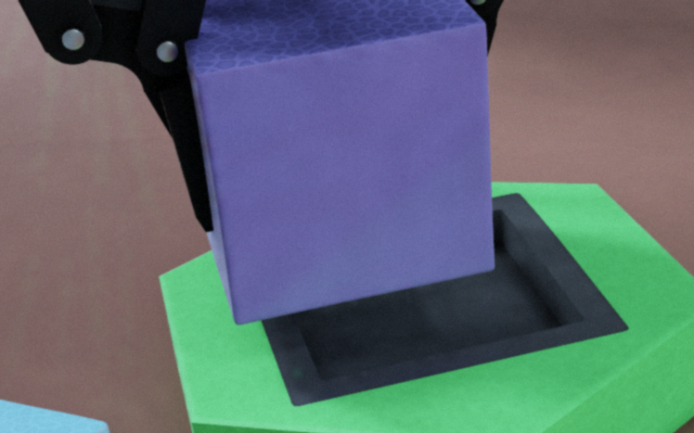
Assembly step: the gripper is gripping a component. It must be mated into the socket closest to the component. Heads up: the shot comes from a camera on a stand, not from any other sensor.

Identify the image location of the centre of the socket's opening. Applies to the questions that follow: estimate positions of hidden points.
(419, 286)
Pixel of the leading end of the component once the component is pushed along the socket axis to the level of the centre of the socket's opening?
(347, 295)
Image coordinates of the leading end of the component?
(339, 234)
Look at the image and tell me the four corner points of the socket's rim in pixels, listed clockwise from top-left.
(270, 257), (500, 208), (592, 319), (320, 381)
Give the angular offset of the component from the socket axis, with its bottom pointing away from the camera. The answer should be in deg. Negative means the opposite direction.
4
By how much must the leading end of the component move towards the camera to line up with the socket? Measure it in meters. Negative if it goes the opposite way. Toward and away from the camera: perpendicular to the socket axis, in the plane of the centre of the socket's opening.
-0.0003
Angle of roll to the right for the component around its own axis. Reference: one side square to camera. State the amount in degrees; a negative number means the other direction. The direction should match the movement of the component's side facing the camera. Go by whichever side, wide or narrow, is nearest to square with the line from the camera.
10
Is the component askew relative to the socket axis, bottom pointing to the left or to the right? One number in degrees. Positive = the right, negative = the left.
-1
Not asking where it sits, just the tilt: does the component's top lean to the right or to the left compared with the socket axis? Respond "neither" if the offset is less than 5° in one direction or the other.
neither
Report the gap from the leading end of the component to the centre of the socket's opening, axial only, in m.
0.0169 m
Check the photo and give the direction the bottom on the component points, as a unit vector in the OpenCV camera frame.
[0.10, 0.86, 0.50]
